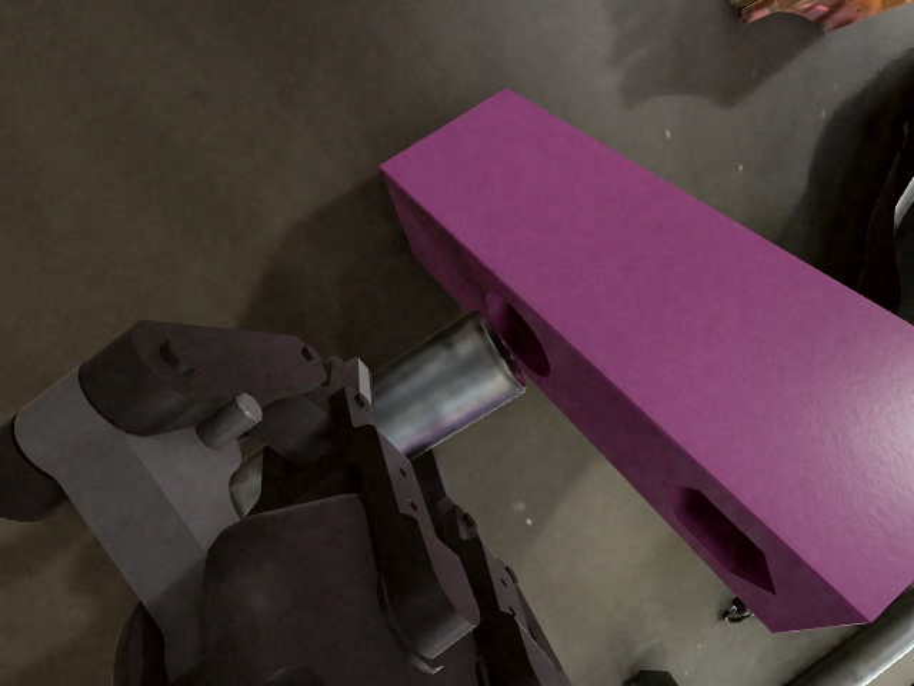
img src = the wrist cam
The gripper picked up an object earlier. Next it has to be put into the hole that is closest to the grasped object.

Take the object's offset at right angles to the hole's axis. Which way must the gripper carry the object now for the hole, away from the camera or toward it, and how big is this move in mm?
Away from the camera, 4.3 mm.
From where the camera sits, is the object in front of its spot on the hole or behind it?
in front
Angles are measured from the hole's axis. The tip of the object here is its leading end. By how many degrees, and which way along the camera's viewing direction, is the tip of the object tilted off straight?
21° toward the camera
